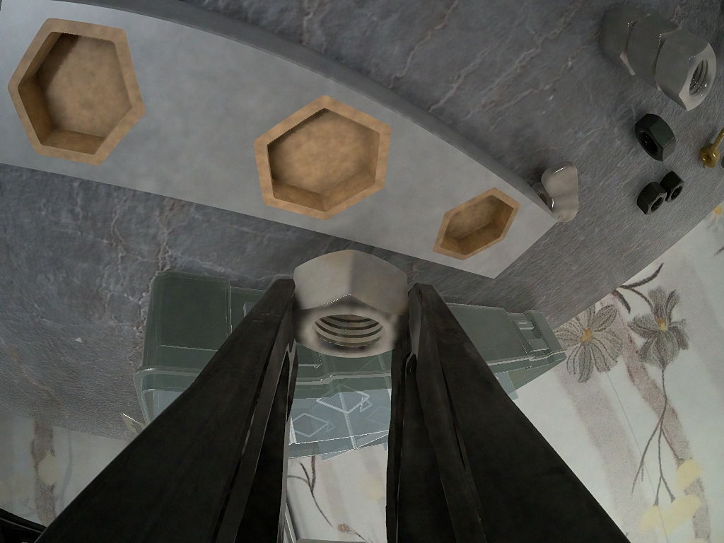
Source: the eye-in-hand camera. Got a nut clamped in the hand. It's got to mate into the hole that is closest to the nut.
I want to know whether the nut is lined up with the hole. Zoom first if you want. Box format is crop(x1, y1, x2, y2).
crop(130, 10, 470, 350)
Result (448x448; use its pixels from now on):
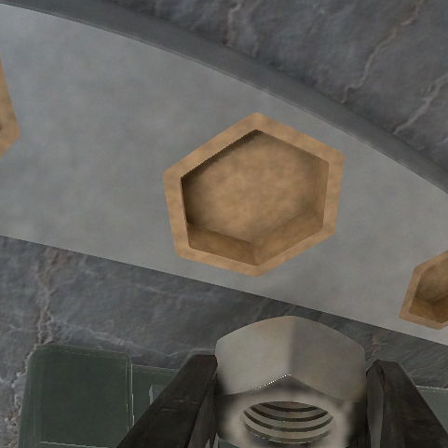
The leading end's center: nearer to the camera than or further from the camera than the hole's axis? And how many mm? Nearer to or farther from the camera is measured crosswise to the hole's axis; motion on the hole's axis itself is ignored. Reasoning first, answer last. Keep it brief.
Leading end at [289, 362], hole at [256, 204]
Gap along the axis ≈ 21.3 mm
Pushed straight in, it lands at [265, 277]
Its miss has a component of 72.5 px further from the camera
Scale that way ≈ 4.05 px/mm
Offset = 72.5 / 4.05 = 17.9 mm
Answer: Further, 17.9 mm
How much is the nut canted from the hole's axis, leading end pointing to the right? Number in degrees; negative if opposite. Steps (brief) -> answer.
Leading end at [289, 362]
10 mm back along its center line: [287, 413]
If it were straight, that would be at [304, 412]
The difference has a component of 16.8 px to the left
At about 6.3 px/mm, that's 16.8 / 6.3 = 2.7 mm
Its rear end leans asin(2.7 / 10) = 16° that way, so its leading end points to the right
Answer: 16
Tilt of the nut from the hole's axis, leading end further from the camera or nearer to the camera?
Further
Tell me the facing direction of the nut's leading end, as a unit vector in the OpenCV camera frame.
[0.02, -0.79, 0.62]
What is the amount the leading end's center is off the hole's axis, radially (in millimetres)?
18.0 mm
